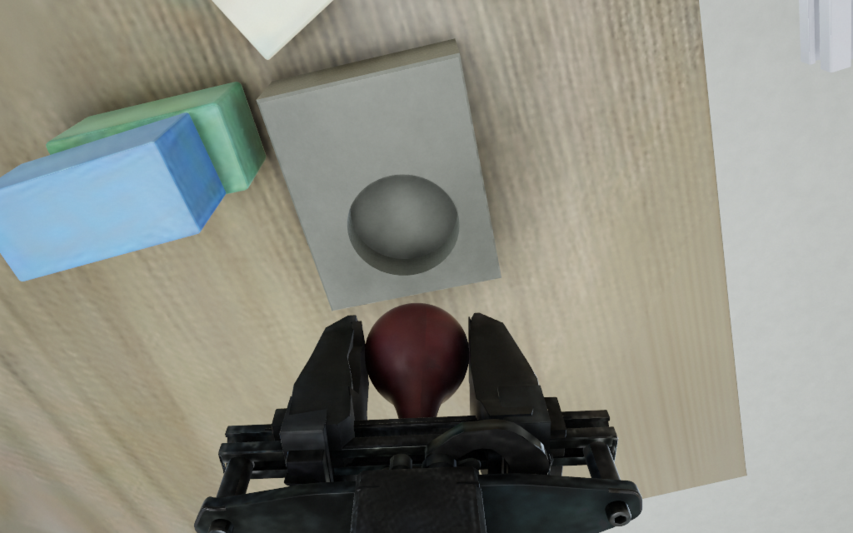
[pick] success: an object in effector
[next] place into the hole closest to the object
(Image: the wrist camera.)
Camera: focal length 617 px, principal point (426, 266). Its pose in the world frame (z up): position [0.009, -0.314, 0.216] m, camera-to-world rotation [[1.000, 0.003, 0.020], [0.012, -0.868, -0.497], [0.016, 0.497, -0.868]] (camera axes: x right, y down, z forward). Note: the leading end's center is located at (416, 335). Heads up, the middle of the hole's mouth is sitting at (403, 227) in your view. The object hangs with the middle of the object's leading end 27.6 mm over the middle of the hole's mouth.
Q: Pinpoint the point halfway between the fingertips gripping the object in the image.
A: (417, 345)

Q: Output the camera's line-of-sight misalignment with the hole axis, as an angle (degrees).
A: 26.2

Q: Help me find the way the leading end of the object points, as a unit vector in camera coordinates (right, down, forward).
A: [-0.02, -0.59, 0.81]

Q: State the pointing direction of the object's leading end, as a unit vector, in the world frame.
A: [0.00, 0.11, -0.99]

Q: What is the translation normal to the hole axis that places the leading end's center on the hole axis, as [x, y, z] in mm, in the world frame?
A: [-4.7, 25.6, 0.0]

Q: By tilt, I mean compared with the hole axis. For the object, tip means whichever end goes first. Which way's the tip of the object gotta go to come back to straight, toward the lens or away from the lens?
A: Away

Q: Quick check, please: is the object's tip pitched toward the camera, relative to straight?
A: Yes

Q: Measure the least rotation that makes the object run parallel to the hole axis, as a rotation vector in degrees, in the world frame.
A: [-7, 0, 0]

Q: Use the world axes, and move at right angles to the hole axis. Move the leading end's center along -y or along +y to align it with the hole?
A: +y

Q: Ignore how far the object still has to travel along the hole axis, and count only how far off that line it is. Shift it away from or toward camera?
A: Toward
